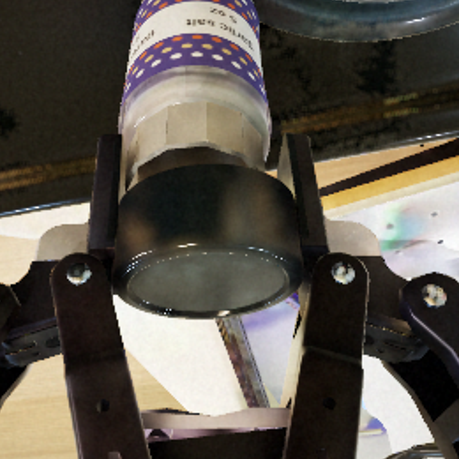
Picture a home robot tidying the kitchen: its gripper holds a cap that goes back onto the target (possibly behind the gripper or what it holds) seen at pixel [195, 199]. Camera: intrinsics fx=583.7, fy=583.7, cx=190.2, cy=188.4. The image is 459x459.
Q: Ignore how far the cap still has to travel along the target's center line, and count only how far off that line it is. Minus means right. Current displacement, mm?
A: -3 mm
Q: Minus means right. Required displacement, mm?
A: 3 mm
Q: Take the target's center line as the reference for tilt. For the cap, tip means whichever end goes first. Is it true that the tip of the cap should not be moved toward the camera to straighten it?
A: Yes
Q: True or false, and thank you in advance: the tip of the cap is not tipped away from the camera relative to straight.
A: True
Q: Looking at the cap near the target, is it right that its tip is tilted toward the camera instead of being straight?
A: Yes
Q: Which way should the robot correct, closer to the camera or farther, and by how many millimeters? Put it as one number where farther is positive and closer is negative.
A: +3 mm
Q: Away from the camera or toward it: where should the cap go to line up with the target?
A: Away from it
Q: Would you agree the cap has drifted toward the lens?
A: Yes
